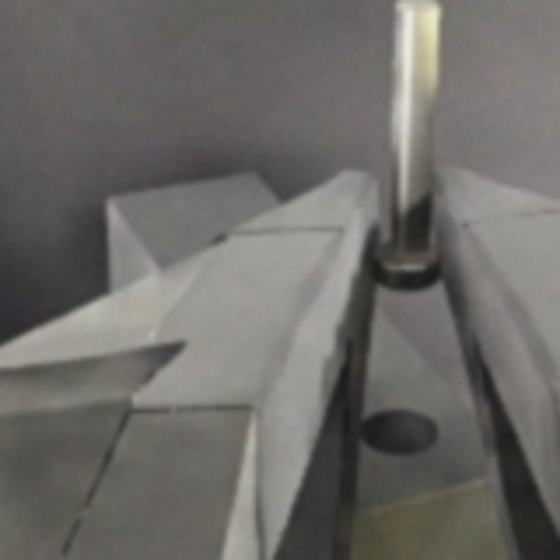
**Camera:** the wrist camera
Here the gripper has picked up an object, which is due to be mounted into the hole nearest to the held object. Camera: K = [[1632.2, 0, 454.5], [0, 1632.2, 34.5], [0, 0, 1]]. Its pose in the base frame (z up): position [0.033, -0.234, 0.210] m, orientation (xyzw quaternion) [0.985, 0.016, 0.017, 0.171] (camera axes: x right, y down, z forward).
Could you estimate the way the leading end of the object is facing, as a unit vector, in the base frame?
[0.00, -1.00, 0.02]

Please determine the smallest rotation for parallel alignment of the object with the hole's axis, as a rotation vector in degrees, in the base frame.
[1, 0, 0]

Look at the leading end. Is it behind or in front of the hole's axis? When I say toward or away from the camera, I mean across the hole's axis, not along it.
in front

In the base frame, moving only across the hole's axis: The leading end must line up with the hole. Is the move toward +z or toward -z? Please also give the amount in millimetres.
-z, 5.0 mm

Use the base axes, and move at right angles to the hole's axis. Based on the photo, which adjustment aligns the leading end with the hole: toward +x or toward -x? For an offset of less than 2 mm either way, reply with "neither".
neither

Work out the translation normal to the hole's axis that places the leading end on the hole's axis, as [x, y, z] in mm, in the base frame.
[-0.2, 0.0, -5.0]
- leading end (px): (406, 278)
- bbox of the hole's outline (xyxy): [359, 409, 439, 454]
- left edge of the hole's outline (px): (359, 430)
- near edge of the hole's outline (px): (398, 455)
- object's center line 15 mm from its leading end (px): (410, 139)
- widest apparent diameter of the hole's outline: 80 px
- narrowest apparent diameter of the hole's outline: 45 px
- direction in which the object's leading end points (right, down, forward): [-0.03, 0.95, 0.32]
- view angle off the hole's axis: 57°

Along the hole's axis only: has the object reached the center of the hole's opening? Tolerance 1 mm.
no
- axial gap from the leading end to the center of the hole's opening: 21.2 mm
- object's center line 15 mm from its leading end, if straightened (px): (410, 140)
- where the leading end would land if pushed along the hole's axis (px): (401, 459)
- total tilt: 1°
